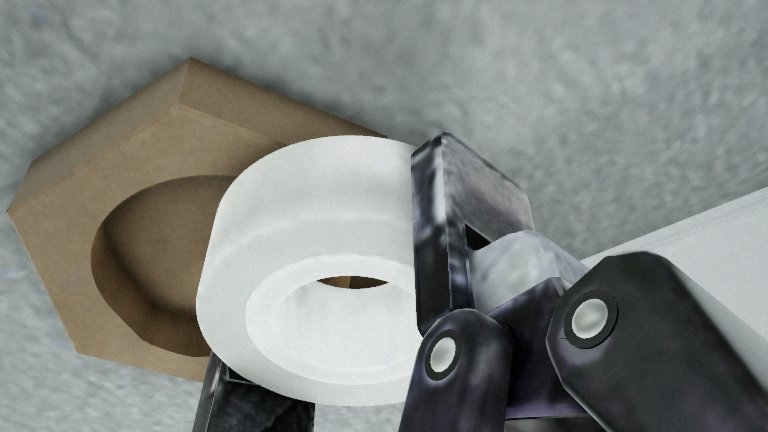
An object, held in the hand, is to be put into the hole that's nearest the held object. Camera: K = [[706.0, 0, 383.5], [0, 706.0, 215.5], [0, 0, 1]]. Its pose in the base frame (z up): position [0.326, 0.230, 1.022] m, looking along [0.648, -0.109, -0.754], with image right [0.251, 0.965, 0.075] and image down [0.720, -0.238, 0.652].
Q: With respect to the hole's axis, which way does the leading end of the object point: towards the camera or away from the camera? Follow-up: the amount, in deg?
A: 3.4° towards
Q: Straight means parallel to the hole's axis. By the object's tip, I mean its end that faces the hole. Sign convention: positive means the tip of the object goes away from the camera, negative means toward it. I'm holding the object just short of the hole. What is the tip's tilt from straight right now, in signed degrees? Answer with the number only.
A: -3.4
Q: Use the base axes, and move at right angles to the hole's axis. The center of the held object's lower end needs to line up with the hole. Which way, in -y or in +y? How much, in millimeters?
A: 30.7 mm -y
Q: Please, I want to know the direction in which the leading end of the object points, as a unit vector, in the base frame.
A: [-0.03, 0.08, -1.00]
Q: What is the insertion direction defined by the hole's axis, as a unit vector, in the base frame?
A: [0.00, 0.00, -1.00]
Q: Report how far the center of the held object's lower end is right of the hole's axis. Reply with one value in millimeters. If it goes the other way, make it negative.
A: 25.8
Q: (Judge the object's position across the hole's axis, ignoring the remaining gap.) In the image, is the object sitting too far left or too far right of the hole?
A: Right
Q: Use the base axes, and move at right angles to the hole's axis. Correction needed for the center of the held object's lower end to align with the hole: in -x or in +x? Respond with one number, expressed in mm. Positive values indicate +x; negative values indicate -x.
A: 7.3
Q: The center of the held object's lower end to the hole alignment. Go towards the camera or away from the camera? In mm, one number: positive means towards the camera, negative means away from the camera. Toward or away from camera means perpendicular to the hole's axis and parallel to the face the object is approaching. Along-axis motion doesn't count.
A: -18.2
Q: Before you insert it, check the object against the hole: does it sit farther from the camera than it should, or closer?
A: Closer
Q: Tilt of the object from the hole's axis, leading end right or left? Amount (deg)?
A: 3.9° right
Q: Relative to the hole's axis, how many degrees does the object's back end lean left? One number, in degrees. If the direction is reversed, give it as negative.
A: 3.9
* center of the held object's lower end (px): (351, 247)
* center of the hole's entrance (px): (221, 278)
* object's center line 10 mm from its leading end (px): (349, 286)
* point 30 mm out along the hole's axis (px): (205, 396)
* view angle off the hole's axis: 46.1°
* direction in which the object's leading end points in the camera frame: [0.00, -0.69, 0.72]
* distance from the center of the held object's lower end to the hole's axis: 31.5 mm
